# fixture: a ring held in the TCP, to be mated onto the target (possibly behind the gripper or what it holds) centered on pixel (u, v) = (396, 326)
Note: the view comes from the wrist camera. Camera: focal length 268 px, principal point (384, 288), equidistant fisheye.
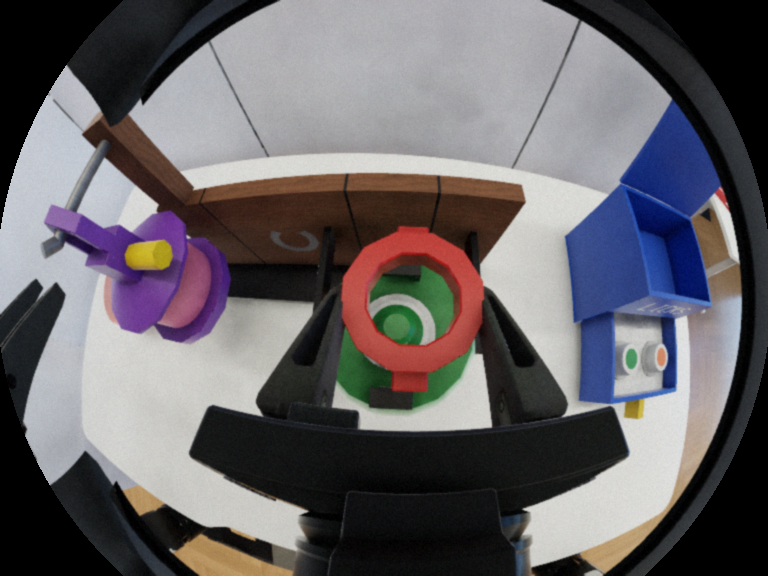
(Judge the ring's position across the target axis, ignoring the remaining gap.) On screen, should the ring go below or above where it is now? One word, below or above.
below
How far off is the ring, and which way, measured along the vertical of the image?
7 mm toward the top
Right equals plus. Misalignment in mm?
7 mm
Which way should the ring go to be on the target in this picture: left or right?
left
